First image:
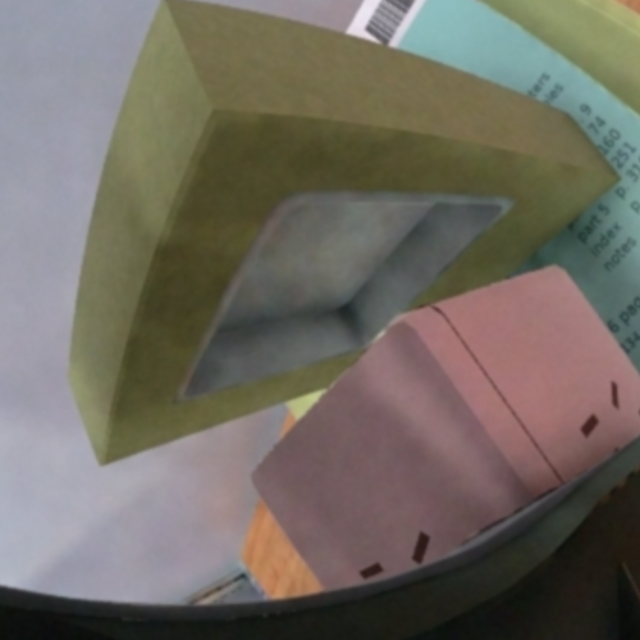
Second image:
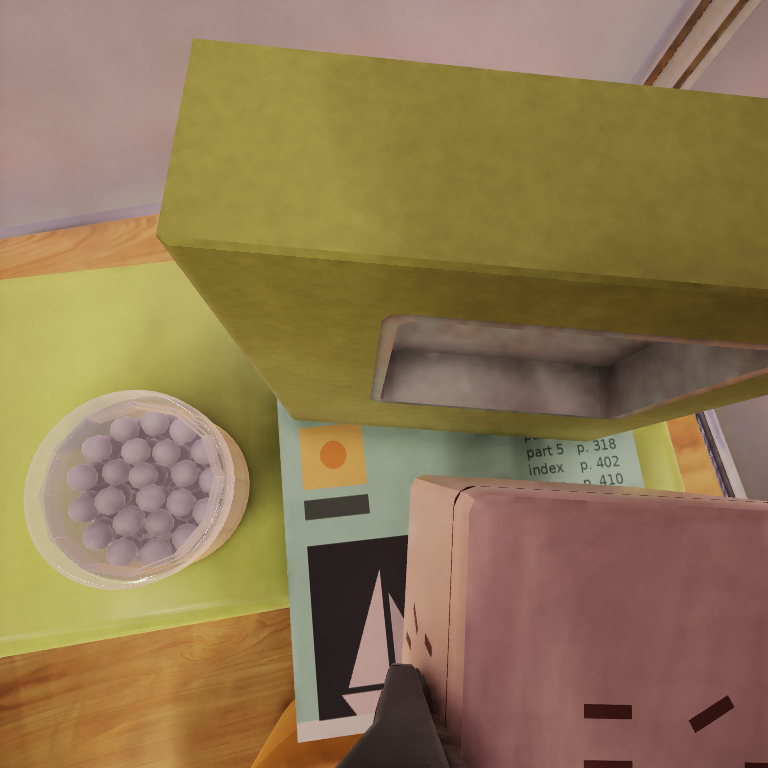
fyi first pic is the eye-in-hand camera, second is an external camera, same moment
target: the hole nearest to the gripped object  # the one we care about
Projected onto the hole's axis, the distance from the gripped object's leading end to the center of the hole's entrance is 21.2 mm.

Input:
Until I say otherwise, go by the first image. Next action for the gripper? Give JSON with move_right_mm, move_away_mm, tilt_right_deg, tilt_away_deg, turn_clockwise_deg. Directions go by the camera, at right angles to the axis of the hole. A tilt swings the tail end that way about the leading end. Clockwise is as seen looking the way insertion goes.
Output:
{"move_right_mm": -4.7, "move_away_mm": 6.0, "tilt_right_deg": -4, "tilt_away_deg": -3, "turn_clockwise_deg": -2}
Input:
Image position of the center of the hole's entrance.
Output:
(340, 299)
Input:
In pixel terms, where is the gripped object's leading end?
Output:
(402, 363)
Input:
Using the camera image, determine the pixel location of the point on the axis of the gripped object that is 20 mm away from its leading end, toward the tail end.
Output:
(459, 444)
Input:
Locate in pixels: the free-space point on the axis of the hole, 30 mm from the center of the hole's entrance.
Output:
(406, 414)
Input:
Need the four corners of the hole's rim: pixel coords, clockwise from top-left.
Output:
(288, 203), (508, 205), (366, 345), (180, 400)
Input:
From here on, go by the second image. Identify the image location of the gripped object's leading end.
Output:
(575, 486)
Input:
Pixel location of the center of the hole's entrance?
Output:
(536, 383)
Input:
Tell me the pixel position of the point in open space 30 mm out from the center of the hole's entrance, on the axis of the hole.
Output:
(536, 528)
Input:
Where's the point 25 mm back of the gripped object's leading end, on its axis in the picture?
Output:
(574, 616)
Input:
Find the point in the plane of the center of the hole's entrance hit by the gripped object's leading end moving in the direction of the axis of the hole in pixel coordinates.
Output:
(573, 385)
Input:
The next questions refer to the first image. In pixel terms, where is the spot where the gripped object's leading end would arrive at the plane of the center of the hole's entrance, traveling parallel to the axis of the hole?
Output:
(353, 279)
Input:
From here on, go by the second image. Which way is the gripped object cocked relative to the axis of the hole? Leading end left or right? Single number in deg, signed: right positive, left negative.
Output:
1
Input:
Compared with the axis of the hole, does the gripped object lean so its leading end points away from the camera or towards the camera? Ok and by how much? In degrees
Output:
5° towards
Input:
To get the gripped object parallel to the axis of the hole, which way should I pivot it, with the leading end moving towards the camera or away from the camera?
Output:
Away
